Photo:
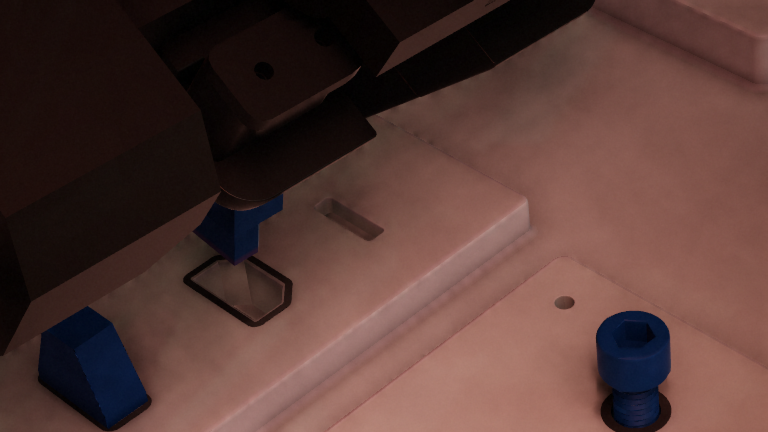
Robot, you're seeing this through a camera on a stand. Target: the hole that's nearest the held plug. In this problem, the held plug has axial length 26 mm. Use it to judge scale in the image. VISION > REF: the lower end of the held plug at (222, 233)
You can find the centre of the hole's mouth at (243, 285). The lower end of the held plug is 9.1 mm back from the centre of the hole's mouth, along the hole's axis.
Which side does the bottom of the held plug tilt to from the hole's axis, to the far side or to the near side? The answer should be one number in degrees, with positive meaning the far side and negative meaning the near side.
5
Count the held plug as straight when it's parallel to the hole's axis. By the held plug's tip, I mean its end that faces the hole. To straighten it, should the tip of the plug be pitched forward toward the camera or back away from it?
The tip should be pitched forward toward the camera.
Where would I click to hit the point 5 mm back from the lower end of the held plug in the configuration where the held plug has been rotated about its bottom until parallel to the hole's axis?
(218, 213)
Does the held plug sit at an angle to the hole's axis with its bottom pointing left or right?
left
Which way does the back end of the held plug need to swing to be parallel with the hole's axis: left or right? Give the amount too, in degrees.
8° left
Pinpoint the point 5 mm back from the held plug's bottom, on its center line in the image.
(222, 214)
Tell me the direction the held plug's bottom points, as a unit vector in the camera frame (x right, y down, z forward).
[-0.05, 0.73, 0.68]
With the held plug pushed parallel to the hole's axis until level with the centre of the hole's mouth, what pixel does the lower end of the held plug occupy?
(228, 269)
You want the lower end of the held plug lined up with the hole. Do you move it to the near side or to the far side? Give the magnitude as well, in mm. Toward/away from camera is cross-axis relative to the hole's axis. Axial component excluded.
5.6 mm to the near side
